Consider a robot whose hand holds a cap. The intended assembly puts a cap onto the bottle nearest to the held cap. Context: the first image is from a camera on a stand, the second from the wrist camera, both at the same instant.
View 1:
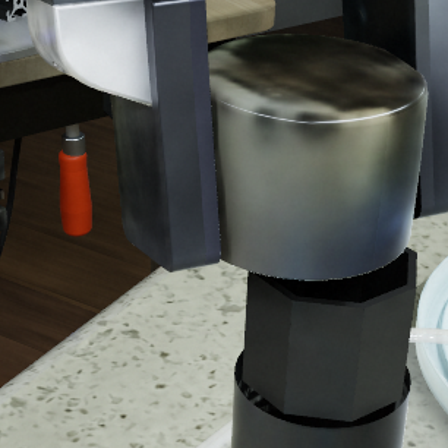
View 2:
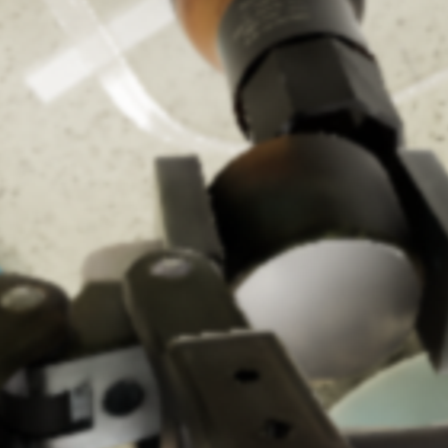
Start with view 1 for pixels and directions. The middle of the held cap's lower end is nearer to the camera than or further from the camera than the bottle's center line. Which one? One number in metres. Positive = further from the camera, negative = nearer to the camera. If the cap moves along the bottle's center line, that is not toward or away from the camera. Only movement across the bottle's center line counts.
-0.0065
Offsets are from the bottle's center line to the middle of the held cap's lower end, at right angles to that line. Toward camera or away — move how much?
6.5 mm away from the camera.
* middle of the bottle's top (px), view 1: [334, 261]
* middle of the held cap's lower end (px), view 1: [298, 225]
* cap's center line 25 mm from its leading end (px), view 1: [310, 70]
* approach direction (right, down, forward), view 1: [-0.06, 0.86, 0.50]
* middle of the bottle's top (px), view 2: [334, 166]
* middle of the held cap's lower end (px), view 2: [295, 214]
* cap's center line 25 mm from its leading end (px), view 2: [322, 318]
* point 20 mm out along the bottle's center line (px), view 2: [359, 240]
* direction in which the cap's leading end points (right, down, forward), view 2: [-0.04, -0.56, 0.83]
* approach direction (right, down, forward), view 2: [-0.04, -0.56, 0.83]
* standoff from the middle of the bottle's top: 0.0094 m
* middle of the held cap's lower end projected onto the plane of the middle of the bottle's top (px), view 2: [286, 180]
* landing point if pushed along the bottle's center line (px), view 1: [294, 278]
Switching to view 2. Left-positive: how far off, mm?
8.8 mm
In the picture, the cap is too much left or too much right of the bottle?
Too much left
